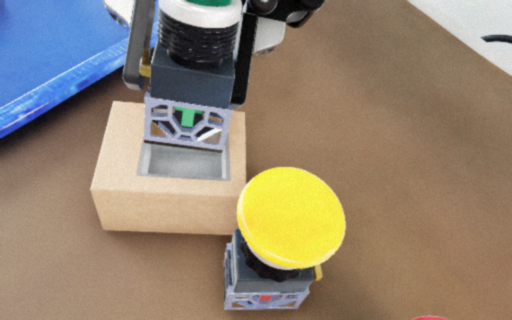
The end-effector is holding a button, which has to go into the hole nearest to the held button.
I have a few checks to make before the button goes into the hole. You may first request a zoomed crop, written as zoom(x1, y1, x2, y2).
zoom(0, 0, 270, 270)
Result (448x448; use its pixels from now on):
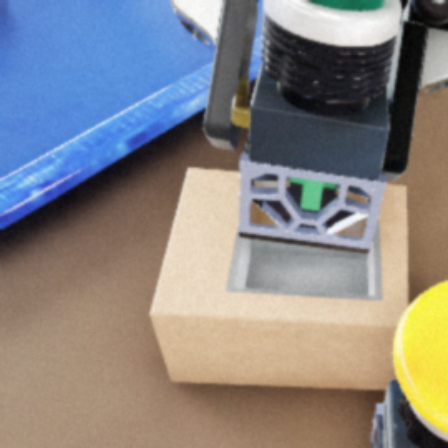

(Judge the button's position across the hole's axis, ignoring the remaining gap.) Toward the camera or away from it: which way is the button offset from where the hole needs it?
Away

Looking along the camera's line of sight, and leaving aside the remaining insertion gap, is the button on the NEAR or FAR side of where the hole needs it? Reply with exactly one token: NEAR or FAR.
FAR

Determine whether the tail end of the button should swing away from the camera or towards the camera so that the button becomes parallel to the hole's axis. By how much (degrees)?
towards, 8 degrees

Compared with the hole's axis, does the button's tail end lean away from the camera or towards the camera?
away

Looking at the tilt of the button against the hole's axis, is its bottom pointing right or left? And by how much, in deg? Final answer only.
left, 5 degrees

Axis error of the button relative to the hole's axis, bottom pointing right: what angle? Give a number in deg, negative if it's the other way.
-5

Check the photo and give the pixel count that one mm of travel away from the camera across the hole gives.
2.7

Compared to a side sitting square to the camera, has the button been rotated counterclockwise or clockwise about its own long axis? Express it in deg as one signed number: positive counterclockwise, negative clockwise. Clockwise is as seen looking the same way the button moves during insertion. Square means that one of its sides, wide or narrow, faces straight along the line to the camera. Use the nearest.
1

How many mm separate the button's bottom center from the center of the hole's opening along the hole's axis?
12 mm

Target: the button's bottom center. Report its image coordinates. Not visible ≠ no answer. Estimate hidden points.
(308, 220)

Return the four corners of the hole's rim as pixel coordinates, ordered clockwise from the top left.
(247, 213), (375, 223), (374, 296), (234, 287)

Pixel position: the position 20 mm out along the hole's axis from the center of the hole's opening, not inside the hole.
(310, 208)

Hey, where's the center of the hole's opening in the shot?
(309, 253)

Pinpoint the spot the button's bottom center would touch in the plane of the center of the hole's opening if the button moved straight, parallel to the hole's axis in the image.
(307, 247)

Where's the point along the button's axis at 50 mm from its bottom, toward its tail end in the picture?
(330, 58)

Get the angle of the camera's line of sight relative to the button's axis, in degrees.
49 degrees

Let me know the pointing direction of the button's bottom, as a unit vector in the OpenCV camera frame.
[-0.22, 0.70, 0.67]

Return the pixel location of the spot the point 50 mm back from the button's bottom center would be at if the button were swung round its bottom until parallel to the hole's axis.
(311, 73)
